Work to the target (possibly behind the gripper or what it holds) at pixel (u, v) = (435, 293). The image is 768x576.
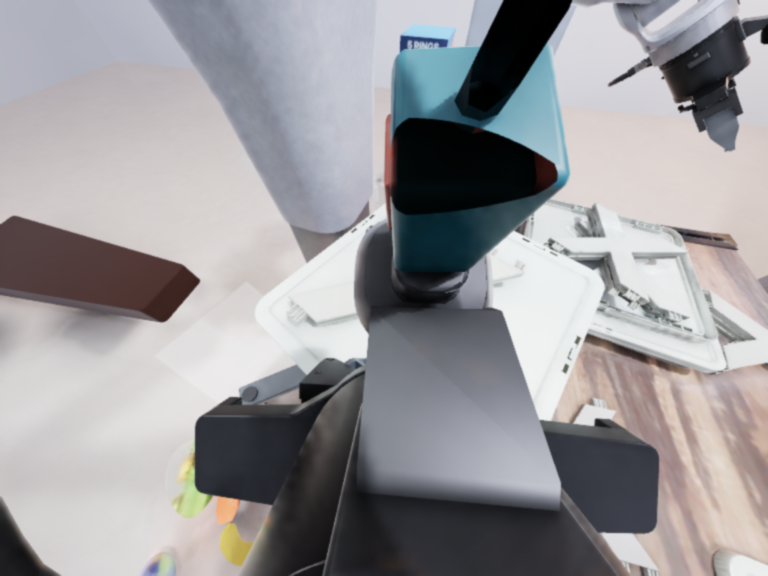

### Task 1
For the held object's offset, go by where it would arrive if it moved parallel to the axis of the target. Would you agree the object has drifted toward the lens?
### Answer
Yes

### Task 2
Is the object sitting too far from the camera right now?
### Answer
No

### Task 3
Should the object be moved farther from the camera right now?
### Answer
Yes

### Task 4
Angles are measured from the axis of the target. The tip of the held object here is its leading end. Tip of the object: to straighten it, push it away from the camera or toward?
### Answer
Toward

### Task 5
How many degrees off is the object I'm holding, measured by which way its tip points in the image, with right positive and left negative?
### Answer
3°

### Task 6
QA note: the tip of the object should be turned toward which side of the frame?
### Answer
Left

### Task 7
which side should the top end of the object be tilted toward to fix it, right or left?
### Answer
right

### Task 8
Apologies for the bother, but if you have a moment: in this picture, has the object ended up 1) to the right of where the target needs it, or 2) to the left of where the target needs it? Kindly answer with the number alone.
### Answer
2
